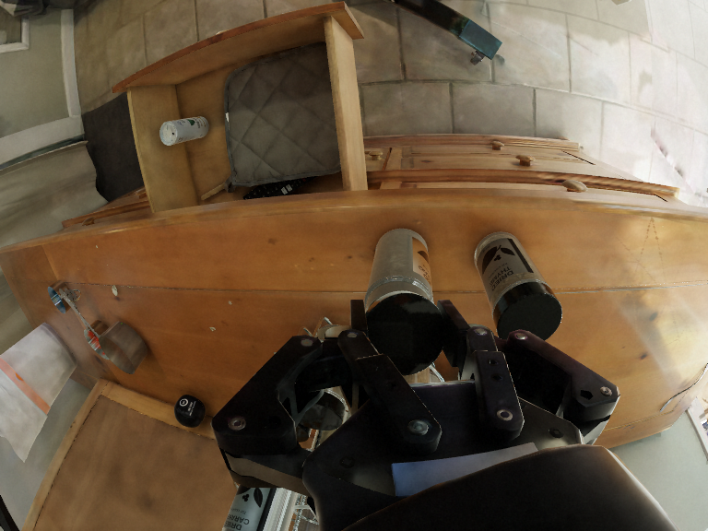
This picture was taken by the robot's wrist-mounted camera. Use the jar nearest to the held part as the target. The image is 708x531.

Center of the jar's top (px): [397, 319]
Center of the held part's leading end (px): [401, 330]
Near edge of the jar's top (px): [399, 291]
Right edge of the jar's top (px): [432, 321]
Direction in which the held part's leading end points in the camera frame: [-0.03, 0.00, 1.00]
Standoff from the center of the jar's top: 12.4 mm
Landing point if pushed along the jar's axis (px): [401, 316]
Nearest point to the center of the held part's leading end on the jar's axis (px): [396, 334]
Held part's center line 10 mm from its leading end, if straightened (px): [400, 343]
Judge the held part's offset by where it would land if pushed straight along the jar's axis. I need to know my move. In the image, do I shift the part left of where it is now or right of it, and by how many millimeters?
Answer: Left of it, 2.2 mm
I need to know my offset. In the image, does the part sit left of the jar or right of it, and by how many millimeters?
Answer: Right of it, 2.2 mm
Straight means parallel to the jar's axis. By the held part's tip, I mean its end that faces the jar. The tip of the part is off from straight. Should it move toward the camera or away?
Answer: toward
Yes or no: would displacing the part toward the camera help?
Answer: No
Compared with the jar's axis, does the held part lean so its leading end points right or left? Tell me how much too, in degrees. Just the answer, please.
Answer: 10.8° left
